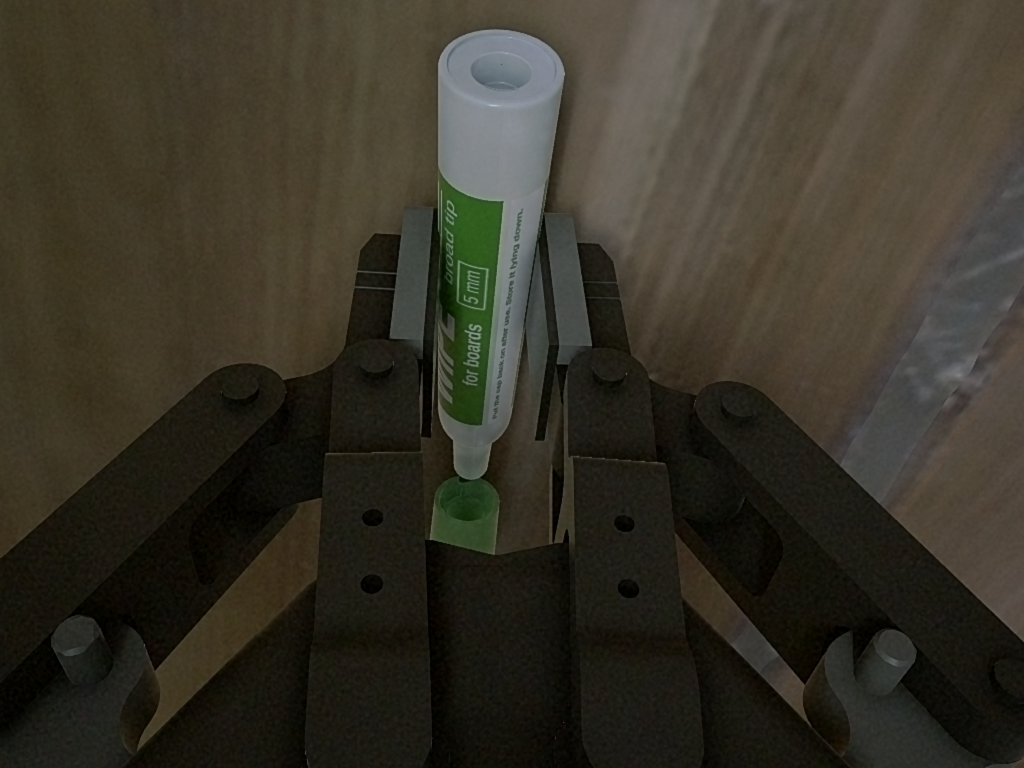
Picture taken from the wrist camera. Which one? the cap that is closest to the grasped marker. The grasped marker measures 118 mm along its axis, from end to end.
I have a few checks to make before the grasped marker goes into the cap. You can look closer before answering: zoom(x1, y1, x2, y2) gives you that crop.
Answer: zoom(370, 350, 550, 530)
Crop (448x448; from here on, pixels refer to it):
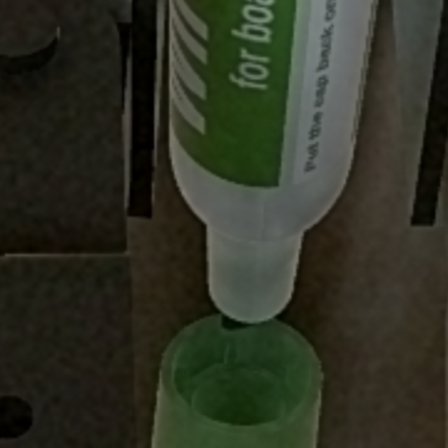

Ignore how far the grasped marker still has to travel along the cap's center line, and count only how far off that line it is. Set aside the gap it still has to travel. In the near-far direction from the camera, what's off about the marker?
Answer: It's too far from the camera.

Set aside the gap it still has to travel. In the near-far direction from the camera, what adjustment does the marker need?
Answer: Move it nearer the camera.

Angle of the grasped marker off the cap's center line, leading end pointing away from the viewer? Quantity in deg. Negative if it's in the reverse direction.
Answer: 11.7

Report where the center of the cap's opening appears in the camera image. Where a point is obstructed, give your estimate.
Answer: (241, 371)

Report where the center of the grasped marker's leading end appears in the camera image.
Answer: (238, 325)

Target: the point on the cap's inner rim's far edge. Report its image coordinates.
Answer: (246, 319)

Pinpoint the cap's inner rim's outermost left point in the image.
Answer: (172, 364)

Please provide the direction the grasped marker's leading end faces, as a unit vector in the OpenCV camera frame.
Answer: [-0.08, 0.59, 0.80]

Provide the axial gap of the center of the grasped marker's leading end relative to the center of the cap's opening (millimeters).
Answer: 0.5

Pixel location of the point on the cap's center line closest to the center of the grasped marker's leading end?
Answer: (242, 367)

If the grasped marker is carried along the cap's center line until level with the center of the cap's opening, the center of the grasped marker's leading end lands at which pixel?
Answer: (238, 328)
